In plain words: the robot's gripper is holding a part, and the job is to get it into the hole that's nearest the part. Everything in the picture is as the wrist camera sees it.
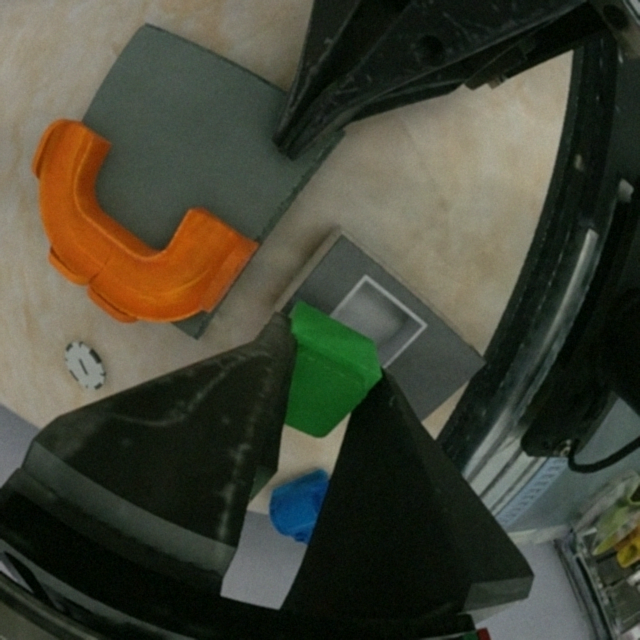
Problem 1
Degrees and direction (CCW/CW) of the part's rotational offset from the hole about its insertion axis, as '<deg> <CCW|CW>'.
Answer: 6 CCW
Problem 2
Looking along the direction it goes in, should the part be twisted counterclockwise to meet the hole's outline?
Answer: No.
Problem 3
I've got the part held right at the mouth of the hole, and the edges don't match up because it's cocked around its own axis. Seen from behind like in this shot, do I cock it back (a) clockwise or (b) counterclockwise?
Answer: a
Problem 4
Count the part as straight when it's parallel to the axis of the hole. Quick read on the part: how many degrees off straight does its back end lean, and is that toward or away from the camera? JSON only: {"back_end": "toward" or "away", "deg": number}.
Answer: {"back_end": "away", "deg": 4}
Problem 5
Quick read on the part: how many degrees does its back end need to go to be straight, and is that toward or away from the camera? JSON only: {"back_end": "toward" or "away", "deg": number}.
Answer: {"back_end": "toward", "deg": 4}
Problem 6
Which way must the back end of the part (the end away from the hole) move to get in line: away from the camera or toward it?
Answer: Toward it
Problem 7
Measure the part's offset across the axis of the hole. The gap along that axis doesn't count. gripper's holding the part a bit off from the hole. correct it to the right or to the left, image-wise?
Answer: to the right
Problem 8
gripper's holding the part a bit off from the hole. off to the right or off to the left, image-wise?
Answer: to the left
